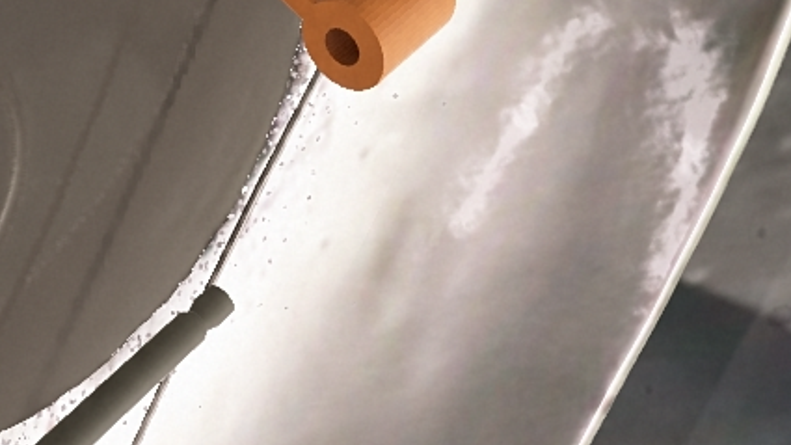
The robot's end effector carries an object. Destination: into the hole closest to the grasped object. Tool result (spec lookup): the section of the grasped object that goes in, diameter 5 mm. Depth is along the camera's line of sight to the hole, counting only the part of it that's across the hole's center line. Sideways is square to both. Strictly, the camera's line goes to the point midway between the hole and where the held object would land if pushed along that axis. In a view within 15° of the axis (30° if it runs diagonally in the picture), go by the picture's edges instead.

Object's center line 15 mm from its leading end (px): (145, 369)

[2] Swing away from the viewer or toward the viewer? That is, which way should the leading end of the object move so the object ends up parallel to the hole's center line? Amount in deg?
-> 1° toward

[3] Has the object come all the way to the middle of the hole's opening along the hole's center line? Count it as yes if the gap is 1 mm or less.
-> No
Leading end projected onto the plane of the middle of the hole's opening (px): (364, 166)
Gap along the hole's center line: 33.1 mm
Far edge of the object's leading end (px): (214, 303)
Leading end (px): (221, 299)
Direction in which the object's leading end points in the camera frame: [0.64, -0.56, 0.52]
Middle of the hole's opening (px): (342, 47)

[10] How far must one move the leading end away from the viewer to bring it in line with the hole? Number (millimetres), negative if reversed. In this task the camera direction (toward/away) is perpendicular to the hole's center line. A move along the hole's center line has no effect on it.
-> -14.1

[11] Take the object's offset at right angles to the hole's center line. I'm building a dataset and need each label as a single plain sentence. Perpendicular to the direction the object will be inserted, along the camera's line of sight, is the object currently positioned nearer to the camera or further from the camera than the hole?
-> It is positioned further from the camera.
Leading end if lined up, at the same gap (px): (182, 176)
